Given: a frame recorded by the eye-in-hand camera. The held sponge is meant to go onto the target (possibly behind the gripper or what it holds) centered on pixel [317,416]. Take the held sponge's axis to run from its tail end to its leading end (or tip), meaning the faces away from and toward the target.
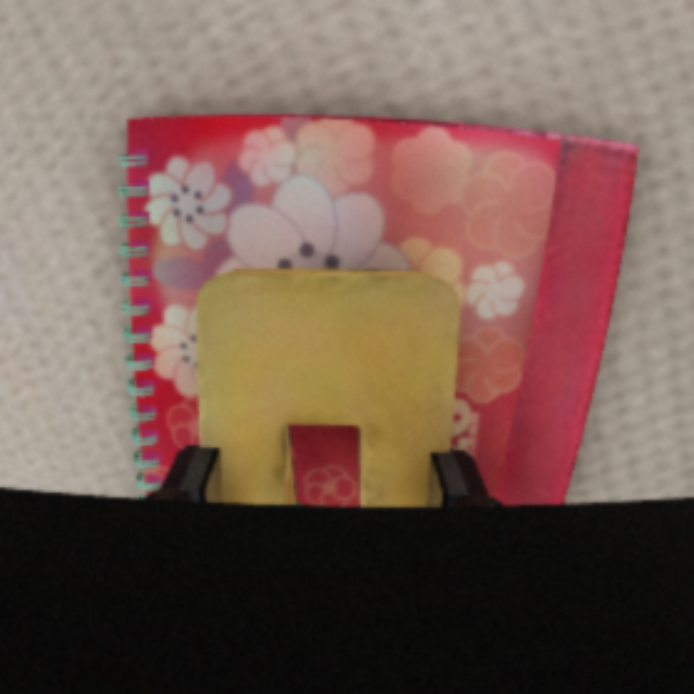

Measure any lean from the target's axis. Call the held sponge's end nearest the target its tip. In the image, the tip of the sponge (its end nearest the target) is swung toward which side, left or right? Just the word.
left
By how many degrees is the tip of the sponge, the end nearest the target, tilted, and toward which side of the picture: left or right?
5° to the left
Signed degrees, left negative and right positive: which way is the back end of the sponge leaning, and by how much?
+5°
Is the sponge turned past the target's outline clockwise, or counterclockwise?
counterclockwise
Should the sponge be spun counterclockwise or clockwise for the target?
Clockwise
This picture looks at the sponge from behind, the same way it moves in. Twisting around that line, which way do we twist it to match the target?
Clockwise.
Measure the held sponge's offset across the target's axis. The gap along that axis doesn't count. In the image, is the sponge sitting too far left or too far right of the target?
Right
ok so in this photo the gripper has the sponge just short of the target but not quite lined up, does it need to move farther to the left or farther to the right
farther to the left
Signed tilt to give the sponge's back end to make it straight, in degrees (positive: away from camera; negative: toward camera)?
+12°
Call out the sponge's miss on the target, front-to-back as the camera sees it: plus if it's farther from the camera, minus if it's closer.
-5.1 mm
